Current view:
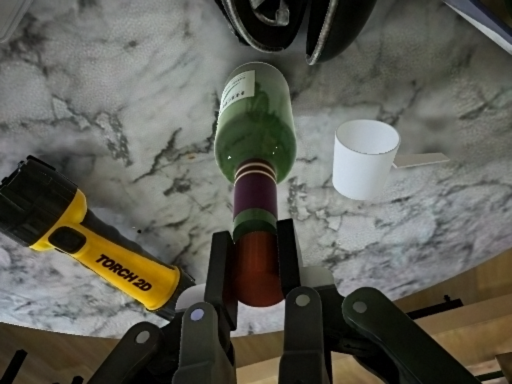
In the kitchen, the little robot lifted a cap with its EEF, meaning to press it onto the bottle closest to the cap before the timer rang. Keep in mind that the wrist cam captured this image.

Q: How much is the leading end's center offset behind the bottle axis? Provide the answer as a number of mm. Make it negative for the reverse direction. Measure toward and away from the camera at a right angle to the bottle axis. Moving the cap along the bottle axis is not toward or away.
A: 2.8
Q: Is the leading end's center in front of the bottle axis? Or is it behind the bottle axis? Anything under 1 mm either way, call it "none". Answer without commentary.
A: Behind
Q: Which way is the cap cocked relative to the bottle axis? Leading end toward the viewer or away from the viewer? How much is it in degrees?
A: 1° toward
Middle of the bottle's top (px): (255, 236)
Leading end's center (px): (259, 250)
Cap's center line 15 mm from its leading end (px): (260, 277)
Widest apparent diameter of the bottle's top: 46 px
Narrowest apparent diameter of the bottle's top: 34 px
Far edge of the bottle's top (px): (255, 253)
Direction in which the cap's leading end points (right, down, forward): [0.00, -0.61, 0.80]
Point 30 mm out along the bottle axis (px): (255, 289)
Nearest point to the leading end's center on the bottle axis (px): (255, 246)
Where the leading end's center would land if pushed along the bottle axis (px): (259, 241)
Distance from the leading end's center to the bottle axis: 3.5 mm
